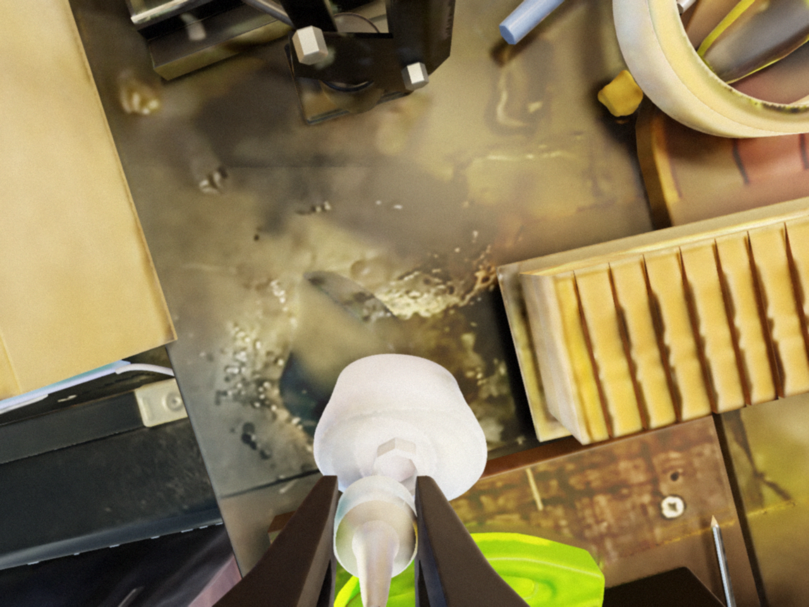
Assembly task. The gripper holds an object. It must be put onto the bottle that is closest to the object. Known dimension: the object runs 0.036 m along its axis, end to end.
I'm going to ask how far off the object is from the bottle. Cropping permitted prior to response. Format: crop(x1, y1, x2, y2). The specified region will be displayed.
crop(210, 357, 460, 607)
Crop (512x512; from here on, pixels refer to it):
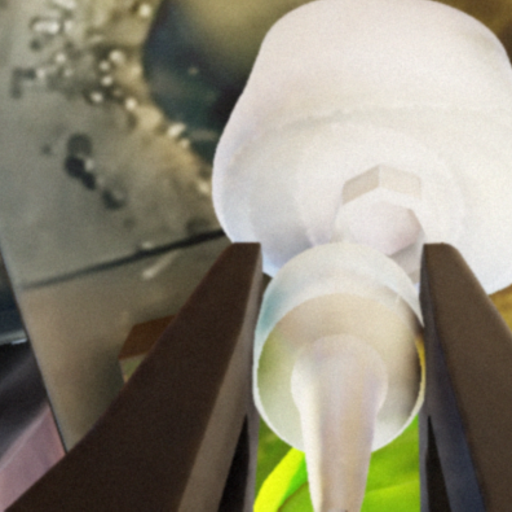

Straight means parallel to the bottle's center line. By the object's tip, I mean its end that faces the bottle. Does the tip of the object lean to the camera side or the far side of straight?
It leans to the far side, by 5°.

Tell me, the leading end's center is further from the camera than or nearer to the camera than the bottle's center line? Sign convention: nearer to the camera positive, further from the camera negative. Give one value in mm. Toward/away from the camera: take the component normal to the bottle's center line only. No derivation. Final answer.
-3

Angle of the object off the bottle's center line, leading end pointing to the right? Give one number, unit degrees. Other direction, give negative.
-2

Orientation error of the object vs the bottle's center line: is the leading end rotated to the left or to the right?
Left
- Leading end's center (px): [340, 326]
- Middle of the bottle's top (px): [385, 242]
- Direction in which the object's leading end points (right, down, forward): [-0.04, 0.02, 1.00]
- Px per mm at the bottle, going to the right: 9.1
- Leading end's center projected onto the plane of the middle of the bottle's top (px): [345, 268]
